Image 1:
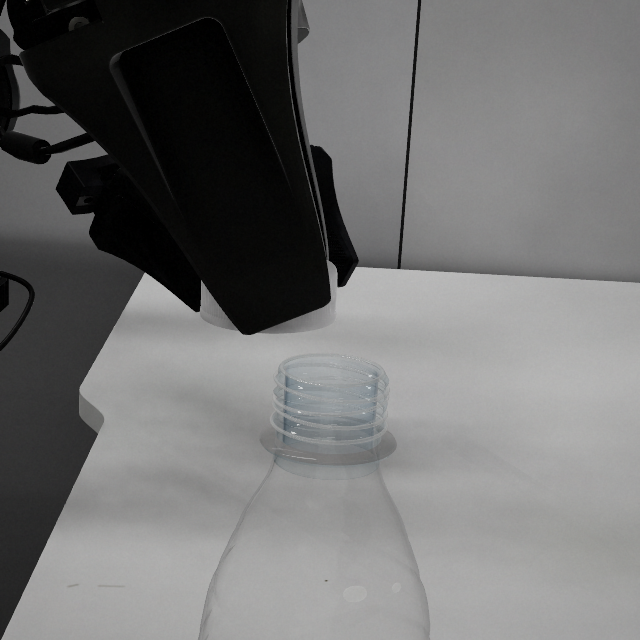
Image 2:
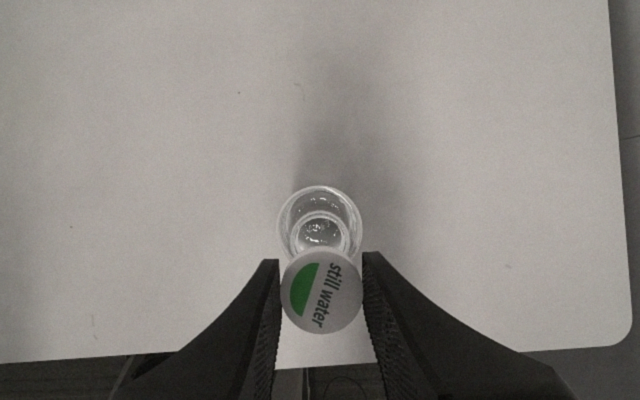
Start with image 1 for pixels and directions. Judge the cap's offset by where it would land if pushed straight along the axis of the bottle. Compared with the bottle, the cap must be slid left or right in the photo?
Right
